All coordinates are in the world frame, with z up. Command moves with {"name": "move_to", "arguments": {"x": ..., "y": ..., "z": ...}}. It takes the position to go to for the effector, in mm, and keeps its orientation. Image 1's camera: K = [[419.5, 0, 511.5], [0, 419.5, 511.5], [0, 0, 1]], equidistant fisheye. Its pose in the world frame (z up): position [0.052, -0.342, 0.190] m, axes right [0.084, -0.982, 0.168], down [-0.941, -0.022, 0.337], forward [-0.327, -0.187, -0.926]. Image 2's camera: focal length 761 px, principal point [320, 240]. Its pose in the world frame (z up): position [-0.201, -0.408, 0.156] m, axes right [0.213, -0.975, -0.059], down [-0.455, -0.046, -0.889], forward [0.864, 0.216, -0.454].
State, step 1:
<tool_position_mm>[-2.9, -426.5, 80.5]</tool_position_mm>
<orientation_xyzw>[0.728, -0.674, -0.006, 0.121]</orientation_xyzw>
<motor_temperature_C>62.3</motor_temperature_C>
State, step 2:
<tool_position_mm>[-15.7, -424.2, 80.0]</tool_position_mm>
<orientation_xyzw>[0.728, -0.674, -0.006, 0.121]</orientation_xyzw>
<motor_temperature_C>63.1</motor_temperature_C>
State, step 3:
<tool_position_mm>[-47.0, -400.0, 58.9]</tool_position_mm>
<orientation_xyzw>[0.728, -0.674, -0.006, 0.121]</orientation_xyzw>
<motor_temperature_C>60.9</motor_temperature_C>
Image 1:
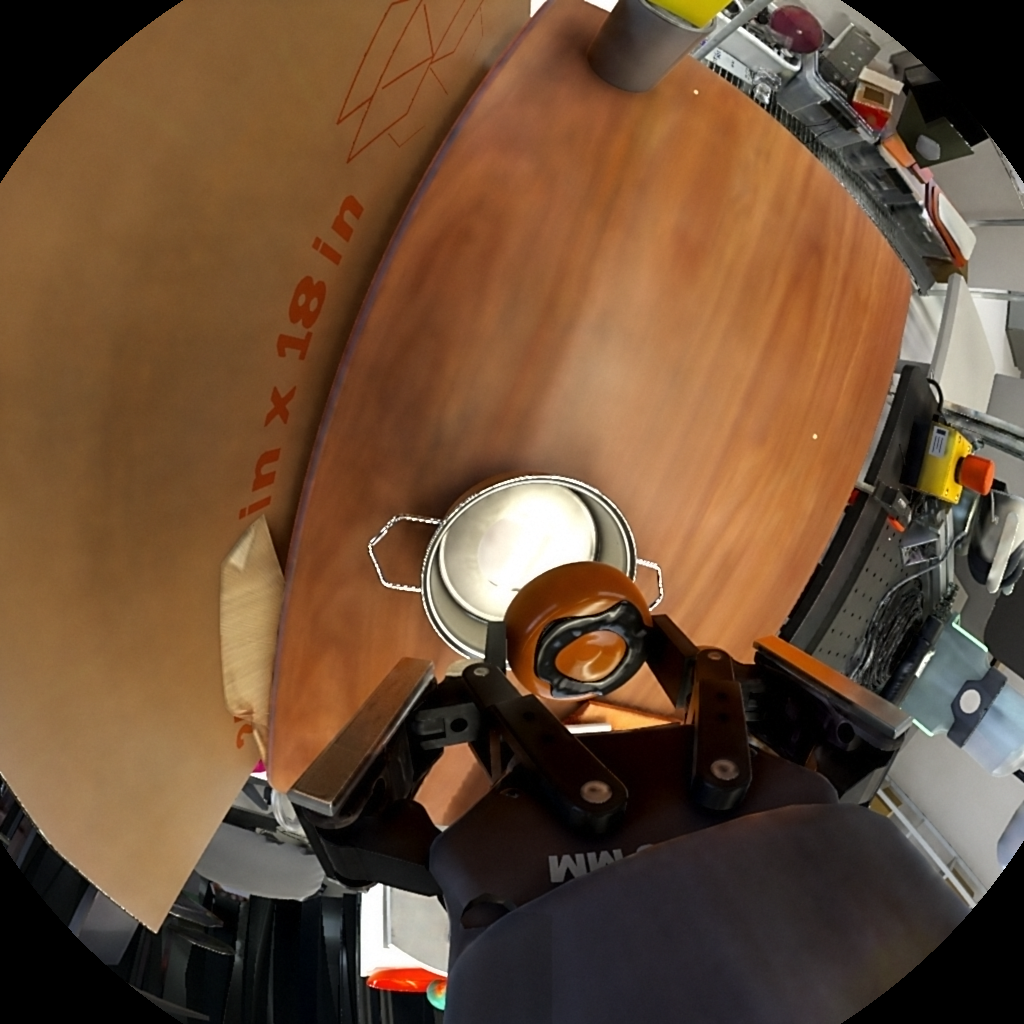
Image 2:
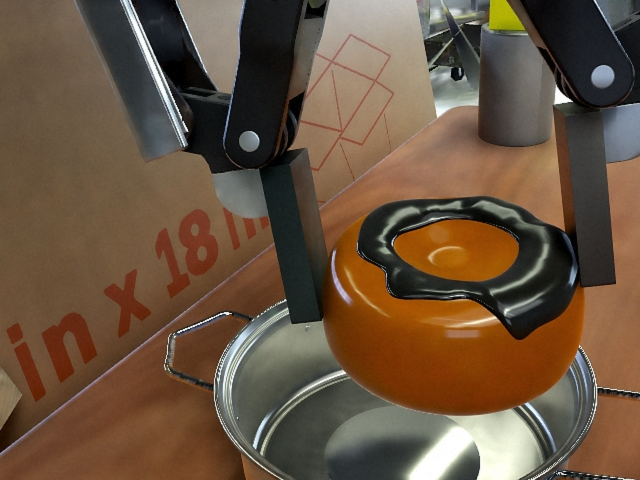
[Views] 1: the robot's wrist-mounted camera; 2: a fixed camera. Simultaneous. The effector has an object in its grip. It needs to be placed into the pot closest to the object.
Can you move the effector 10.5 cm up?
{"name": "move_to", "arguments": {"x": -47.0, "y": -400.0, "z": 163.9}}
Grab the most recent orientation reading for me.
[0.728, -0.674, -0.006, 0.121]
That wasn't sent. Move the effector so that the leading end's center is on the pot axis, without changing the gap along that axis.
{"name": "move_to", "arguments": {"x": -39.5, "y": -387.1, "z": 58.9}}
